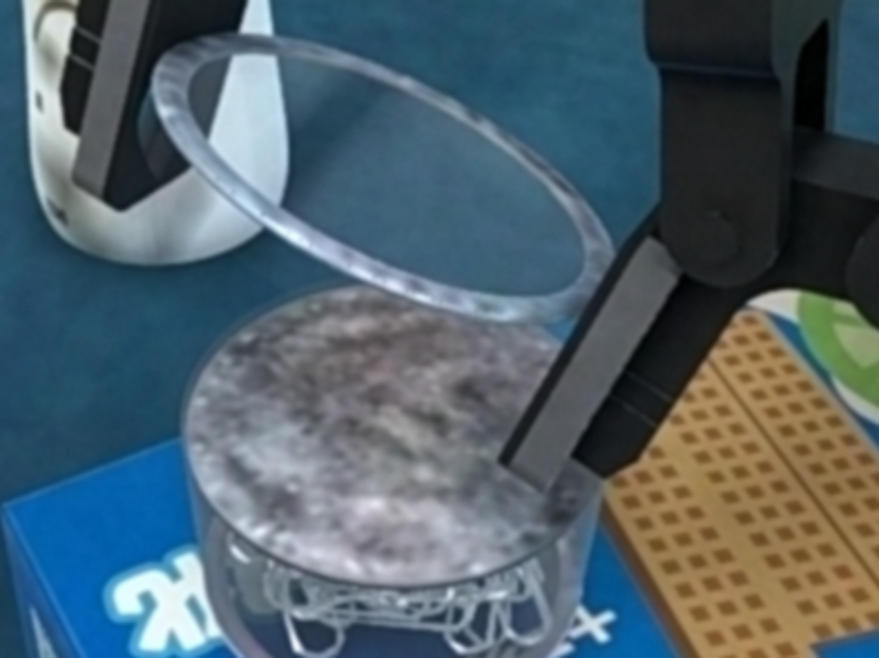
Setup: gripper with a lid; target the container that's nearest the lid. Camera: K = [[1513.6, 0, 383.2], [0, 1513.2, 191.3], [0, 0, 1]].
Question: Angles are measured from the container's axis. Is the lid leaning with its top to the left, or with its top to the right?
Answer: Top to the right
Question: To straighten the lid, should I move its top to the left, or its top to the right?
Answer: Top to the left
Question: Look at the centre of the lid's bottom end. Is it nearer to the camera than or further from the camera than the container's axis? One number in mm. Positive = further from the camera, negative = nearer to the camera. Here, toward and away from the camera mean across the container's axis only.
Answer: 1
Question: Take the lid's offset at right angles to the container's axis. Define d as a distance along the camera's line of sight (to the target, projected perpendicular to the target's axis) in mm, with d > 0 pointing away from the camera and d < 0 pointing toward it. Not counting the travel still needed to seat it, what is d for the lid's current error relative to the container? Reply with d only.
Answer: 1
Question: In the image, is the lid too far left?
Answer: Yes
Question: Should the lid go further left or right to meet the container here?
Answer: right
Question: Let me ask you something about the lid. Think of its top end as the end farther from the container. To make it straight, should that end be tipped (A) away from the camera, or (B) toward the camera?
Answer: B
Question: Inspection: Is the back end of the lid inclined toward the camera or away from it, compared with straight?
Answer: The back end is inclined 10° away from the camera.
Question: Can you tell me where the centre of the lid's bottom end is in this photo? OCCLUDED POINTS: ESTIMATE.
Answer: [372, 203]
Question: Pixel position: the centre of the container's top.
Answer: [397, 417]
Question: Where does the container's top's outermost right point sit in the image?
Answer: [613, 423]
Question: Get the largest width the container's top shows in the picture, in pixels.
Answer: 435 px
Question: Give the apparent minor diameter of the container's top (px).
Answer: 309 px
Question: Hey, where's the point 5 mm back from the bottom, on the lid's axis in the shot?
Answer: [389, 169]
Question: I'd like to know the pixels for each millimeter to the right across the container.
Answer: 7.4
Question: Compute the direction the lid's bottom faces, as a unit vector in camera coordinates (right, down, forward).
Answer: [-0.41, 0.82, 0.40]
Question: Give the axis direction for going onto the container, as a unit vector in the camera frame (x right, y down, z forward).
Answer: [-0.02, 0.81, 0.59]
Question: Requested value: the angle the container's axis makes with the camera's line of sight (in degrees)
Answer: 45 deg
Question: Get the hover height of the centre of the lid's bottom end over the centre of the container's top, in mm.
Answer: 35 mm
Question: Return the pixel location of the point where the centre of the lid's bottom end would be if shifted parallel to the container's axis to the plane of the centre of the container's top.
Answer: [369, 412]
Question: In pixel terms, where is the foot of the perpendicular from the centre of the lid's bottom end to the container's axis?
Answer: [404, 207]
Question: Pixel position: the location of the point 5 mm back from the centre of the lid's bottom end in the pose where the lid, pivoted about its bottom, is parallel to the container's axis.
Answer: [373, 169]
